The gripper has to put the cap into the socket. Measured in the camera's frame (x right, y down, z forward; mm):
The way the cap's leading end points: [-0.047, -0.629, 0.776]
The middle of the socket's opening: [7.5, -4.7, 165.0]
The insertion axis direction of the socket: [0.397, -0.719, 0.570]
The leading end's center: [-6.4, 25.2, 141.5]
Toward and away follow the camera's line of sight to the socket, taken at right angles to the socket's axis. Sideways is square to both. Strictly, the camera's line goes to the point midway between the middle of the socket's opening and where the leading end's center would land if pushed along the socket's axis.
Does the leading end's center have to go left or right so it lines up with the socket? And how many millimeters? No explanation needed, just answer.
2 mm left

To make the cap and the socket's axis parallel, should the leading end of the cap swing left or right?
Right

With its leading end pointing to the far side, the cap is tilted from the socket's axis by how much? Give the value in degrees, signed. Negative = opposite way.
+20
